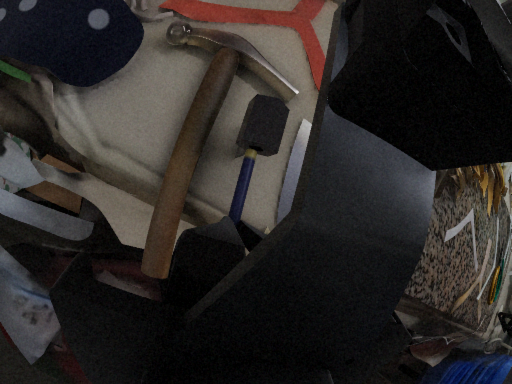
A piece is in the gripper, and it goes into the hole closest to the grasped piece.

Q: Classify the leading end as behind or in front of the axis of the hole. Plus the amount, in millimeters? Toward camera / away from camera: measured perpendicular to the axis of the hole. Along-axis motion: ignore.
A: Can't tell exactly from this view: somewhere between 7 mm in front and 4 mm behind. A closer look or another angle would help.

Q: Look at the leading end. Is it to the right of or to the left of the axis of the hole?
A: left

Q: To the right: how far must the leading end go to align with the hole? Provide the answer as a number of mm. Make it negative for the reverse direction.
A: 2
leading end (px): (251,150)
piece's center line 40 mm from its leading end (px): (236,207)
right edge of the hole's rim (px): (263,150)
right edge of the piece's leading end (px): (257,152)
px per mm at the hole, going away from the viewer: 0.4
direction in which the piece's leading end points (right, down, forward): [0.23, -0.94, 0.25]
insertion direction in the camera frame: [0.28, -0.95, 0.12]
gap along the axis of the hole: 3 mm
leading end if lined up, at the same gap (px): (254,152)
